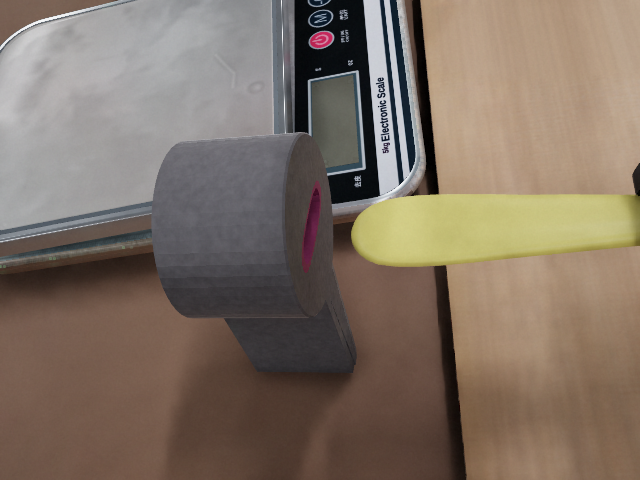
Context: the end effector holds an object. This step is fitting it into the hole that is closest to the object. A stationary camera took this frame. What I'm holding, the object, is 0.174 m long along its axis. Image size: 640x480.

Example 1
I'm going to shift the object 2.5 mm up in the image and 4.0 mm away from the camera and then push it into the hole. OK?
Yes. It's already straight, so go ahead.

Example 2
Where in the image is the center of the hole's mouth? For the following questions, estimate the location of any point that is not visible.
x=312, y=224

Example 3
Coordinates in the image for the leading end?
x=351, y=232

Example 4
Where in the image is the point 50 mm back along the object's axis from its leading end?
x=546, y=225

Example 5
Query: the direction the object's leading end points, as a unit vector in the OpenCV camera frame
[-0.96, 0.04, 0.27]

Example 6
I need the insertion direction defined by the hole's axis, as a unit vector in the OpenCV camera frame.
[-0.97, 0.03, 0.25]

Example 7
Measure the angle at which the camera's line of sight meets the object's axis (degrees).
77.0°

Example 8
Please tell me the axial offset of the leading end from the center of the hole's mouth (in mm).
12.1 mm

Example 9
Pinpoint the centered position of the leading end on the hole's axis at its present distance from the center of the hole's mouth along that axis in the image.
x=354, y=223

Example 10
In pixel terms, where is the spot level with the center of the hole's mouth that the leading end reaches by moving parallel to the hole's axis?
x=308, y=234

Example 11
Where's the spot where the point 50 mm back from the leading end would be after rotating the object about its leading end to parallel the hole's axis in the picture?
x=546, y=225
